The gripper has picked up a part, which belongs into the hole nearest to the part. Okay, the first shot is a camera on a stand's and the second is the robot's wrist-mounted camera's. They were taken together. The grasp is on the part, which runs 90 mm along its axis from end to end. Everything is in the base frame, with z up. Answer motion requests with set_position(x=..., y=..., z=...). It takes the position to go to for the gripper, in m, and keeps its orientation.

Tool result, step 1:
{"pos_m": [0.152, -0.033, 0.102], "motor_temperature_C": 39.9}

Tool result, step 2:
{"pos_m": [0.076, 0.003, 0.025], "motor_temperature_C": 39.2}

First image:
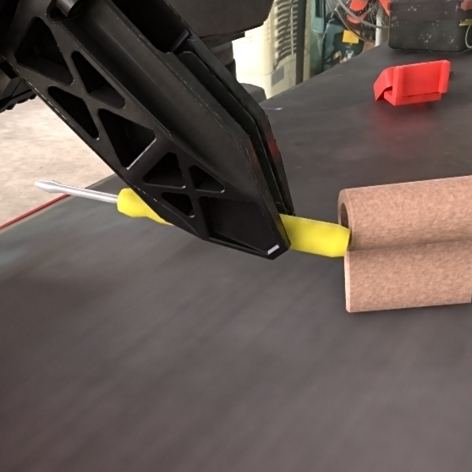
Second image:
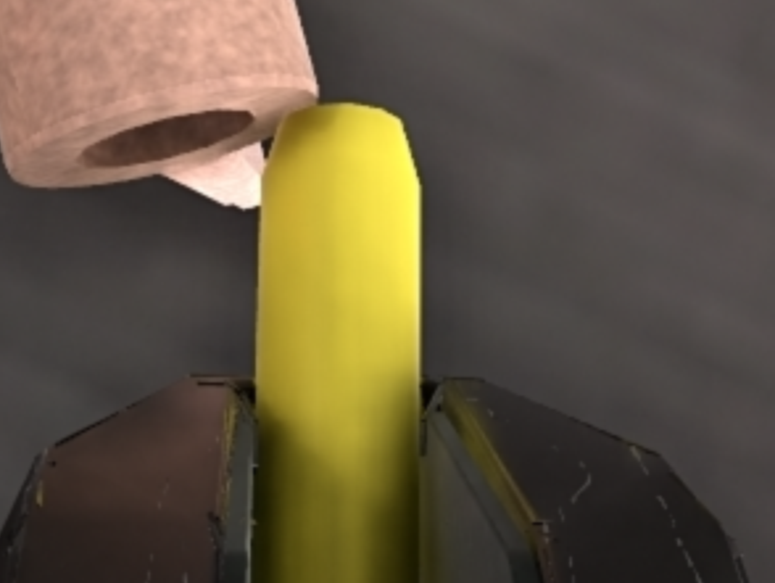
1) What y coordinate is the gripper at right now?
0.003
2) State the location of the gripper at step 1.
[0.152, -0.033, 0.102]
